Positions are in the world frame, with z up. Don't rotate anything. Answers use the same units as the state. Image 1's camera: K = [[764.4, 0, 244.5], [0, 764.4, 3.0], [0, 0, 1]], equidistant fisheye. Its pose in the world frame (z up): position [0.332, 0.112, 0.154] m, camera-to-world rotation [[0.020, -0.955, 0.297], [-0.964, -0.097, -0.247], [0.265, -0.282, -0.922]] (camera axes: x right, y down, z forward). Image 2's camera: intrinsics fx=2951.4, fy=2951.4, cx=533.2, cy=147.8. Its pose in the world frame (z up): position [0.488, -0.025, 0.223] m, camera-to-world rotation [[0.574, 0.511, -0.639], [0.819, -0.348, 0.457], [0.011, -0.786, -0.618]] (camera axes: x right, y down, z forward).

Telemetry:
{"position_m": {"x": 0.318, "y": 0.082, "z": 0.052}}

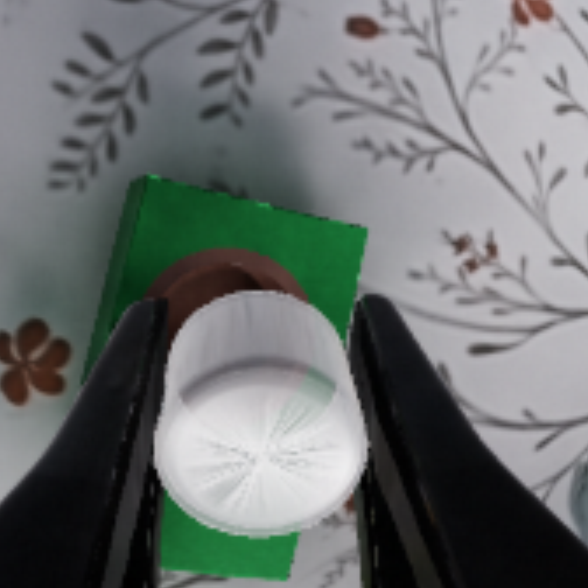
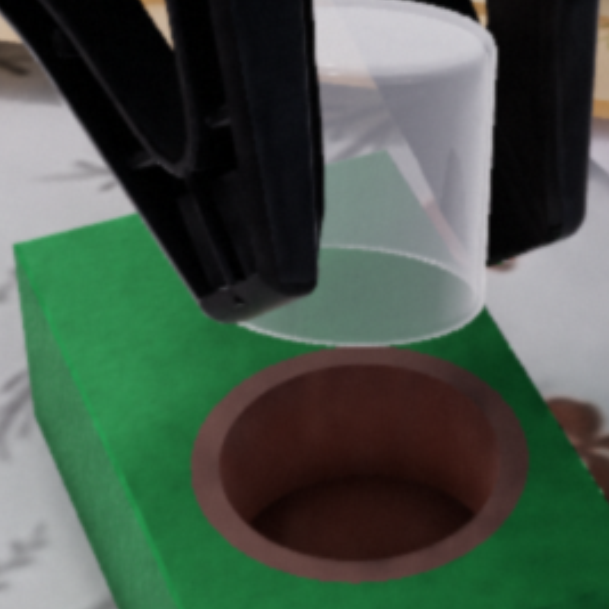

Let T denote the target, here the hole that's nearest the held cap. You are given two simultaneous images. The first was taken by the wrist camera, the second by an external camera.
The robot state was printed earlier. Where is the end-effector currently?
{"x": 0.318, "y": 0.082, "z": 0.052}

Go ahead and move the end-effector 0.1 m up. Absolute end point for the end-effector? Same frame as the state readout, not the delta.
{"x": 0.318, "y": 0.082, "z": 0.152}
